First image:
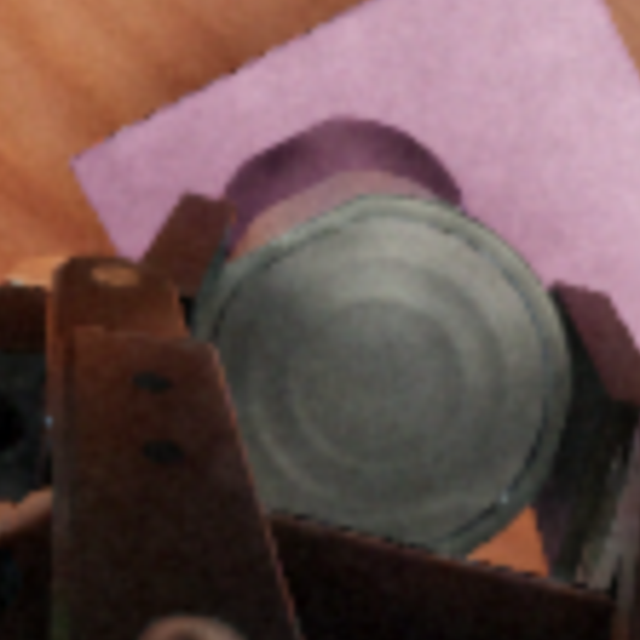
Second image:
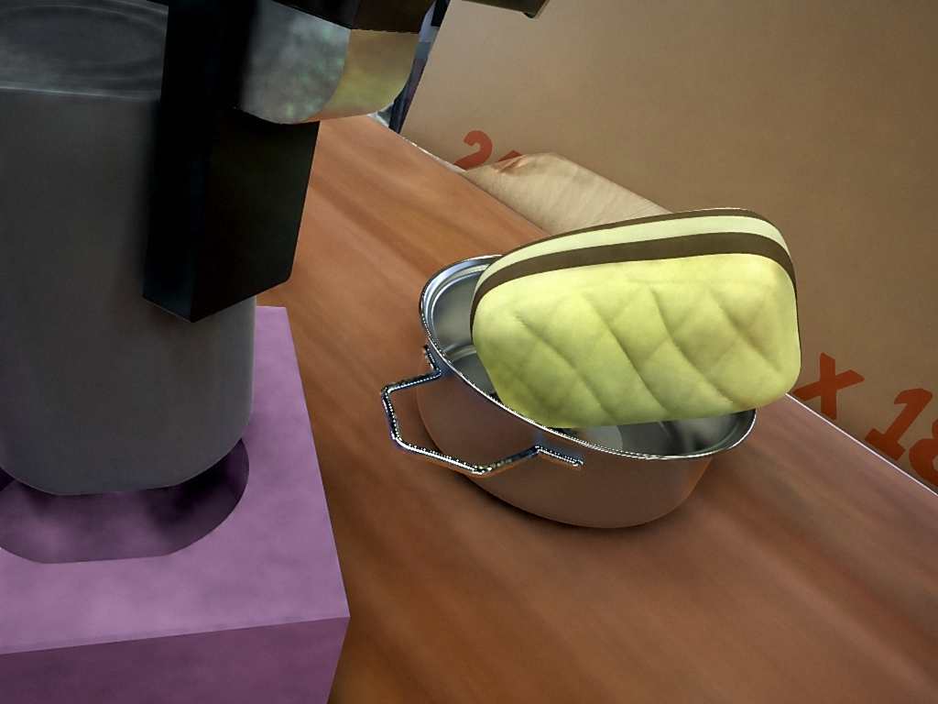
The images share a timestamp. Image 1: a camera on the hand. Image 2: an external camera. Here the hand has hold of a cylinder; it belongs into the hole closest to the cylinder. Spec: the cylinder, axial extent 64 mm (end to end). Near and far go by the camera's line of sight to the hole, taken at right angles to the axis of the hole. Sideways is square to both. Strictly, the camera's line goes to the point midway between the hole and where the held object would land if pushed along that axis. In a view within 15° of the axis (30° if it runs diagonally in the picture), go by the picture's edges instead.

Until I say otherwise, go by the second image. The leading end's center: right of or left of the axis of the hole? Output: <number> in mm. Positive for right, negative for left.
1.5
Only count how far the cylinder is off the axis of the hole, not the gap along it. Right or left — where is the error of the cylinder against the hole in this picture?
Right
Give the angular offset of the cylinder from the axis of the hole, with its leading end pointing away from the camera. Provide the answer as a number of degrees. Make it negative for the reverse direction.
4.5
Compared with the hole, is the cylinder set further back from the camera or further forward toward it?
Further back
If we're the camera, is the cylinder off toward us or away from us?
away from us
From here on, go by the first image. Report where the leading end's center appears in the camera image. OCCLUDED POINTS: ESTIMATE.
(357, 298)
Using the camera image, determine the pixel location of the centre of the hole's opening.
(341, 244)
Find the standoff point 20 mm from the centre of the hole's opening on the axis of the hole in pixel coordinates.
(339, 273)
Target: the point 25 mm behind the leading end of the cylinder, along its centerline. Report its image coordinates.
(363, 325)
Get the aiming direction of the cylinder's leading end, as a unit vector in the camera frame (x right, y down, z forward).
[0.02, -0.06, 1.00]
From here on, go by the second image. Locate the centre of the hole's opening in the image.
(115, 465)
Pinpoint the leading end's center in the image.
(125, 404)
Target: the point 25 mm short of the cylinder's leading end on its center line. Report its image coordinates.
(111, 286)
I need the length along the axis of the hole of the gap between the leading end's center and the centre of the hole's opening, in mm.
6.9 mm
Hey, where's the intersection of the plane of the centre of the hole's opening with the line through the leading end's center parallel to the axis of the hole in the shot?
(125, 434)
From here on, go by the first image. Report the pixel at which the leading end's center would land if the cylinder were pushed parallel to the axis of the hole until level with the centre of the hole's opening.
(357, 288)
